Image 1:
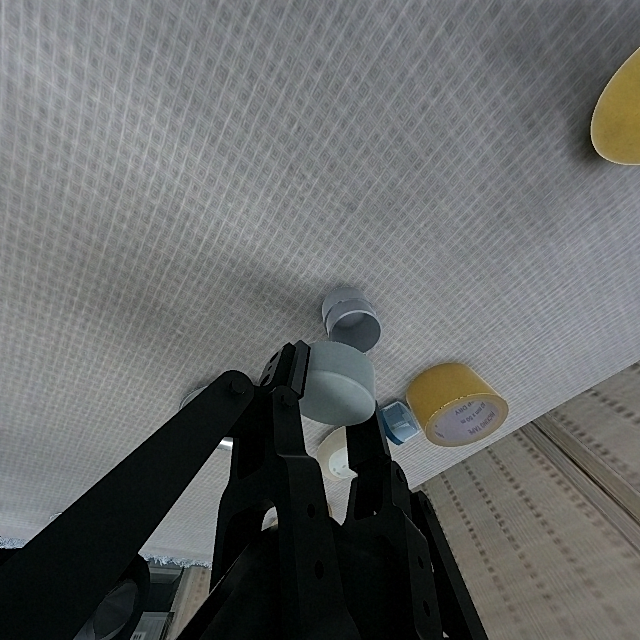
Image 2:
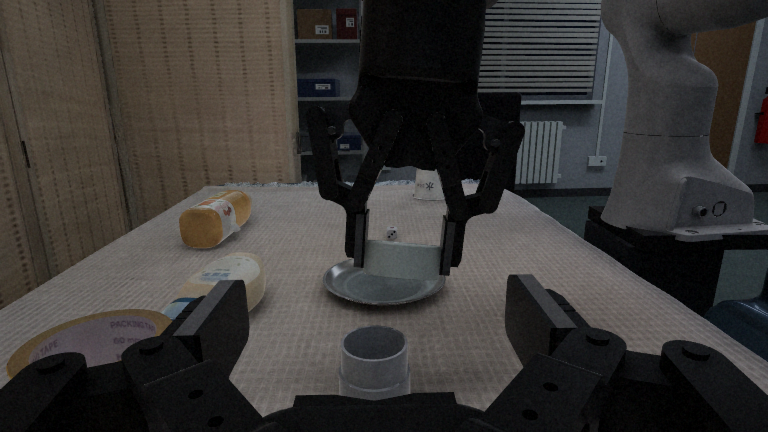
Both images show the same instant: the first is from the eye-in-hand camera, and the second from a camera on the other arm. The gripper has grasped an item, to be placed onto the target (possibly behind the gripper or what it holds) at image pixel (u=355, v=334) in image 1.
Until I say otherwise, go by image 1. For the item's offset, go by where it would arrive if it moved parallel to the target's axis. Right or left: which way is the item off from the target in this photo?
It's off to the left.

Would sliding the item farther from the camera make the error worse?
No

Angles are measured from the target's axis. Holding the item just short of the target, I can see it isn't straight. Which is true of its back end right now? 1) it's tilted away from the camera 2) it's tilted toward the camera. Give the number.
1

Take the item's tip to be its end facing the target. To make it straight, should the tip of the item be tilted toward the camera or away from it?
The tip should be tilted 5° away from the camera.

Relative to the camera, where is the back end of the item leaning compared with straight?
Away from the camera

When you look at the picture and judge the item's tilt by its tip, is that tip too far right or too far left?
The tip is too far right.
